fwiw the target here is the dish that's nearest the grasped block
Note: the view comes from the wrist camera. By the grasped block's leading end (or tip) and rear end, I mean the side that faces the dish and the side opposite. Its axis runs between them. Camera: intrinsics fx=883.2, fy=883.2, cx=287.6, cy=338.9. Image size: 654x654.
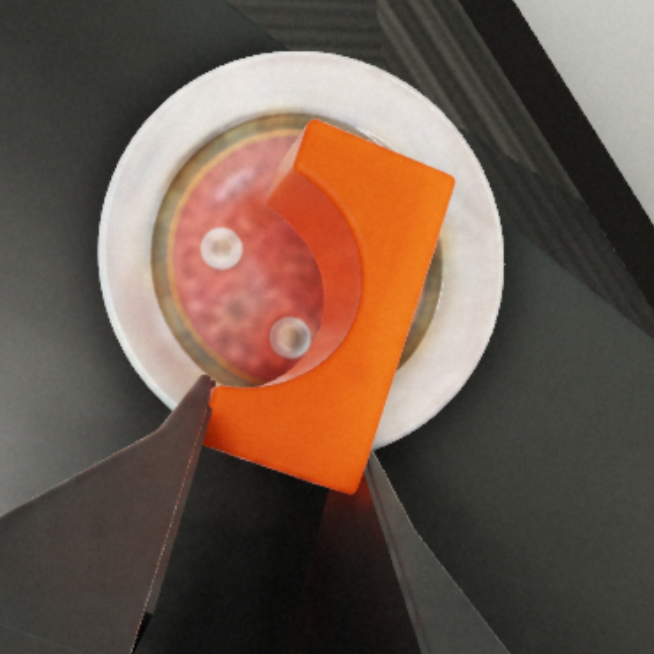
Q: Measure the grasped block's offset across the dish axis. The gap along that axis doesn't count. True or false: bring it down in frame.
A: False

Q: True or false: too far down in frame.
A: True

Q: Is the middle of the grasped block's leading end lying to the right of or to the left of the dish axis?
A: Left

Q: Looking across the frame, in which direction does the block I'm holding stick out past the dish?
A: To the left.

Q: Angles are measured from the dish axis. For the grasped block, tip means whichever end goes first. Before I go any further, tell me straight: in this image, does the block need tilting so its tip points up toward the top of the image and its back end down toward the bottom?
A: Yes

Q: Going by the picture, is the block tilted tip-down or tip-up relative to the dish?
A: tip-down

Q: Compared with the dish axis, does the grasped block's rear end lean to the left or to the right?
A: Right

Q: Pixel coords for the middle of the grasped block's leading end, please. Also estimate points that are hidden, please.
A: [297, 321]

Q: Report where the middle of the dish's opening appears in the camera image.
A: [310, 254]

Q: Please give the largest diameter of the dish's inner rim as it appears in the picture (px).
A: 395

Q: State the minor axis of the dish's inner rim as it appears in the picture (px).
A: 381

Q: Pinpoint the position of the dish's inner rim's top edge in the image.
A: [309, 59]

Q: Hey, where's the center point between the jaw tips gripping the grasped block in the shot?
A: [278, 438]

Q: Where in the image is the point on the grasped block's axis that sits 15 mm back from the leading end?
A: [314, 312]

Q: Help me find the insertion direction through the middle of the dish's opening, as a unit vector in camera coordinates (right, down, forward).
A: [-0.17, 0.05, 0.98]

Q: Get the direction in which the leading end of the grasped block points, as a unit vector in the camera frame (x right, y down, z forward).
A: [-0.21, 0.09, 0.97]

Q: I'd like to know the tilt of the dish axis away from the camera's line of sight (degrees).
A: 13.9

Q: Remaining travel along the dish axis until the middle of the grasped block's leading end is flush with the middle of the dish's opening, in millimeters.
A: Can't tell exactly from nearly end-on: probably 0 to 10 mm. A side view would settle it.

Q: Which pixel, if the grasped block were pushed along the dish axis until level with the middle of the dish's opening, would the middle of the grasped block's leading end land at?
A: [295, 322]

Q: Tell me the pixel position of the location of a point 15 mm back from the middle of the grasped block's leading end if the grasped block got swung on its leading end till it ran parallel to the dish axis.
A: [312, 316]

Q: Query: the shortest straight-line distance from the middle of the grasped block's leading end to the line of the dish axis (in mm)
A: 14
